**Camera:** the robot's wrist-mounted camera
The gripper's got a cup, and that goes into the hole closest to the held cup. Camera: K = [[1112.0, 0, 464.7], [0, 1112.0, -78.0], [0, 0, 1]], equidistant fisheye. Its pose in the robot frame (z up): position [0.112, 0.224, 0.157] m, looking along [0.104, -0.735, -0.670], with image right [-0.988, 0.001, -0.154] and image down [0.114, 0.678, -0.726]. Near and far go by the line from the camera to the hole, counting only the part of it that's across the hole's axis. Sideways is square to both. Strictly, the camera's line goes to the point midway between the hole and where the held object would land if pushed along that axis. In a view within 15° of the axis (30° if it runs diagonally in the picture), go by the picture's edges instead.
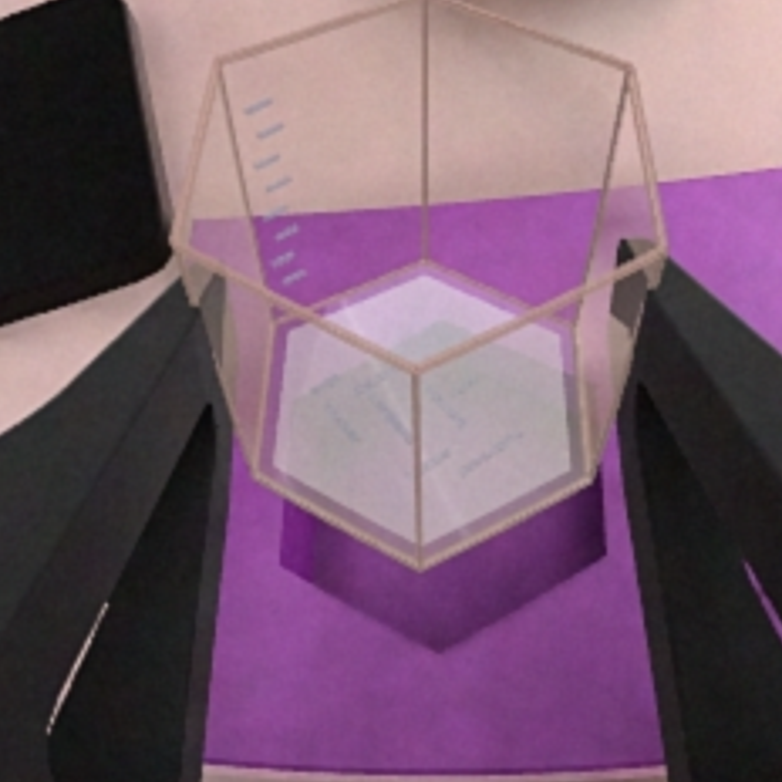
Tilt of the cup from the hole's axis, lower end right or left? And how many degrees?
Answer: Left, 13°
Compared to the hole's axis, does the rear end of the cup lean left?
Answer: No
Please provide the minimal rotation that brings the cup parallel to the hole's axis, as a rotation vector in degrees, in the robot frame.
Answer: [-9, 10, 0]
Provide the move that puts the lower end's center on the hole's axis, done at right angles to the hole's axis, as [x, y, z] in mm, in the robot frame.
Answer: [0.0, 5.3, 0.0]
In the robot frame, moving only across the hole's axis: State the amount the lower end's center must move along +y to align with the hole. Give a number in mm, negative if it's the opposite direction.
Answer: +5
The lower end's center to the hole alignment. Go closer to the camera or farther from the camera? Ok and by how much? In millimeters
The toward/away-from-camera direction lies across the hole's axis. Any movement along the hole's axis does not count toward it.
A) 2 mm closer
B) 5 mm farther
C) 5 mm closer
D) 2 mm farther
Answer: C
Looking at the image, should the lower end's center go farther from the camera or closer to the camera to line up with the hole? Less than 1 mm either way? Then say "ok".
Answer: Closer
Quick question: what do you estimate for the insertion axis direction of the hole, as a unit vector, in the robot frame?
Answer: [0.00, 0.00, -1.00]
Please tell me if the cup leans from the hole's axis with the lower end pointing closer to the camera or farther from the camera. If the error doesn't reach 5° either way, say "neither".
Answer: neither
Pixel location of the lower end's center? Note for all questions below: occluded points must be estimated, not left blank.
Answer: x=423, y=405
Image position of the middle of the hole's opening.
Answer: x=440, y=478
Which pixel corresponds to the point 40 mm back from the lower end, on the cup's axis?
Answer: x=421, y=175
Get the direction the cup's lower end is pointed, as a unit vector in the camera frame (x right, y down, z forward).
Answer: [-0.02, 0.83, 0.55]
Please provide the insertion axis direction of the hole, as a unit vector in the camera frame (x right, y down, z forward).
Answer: [0.15, 0.73, 0.67]
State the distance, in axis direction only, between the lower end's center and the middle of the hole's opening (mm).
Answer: 12 mm
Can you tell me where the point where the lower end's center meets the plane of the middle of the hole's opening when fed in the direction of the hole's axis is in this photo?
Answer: x=440, y=439
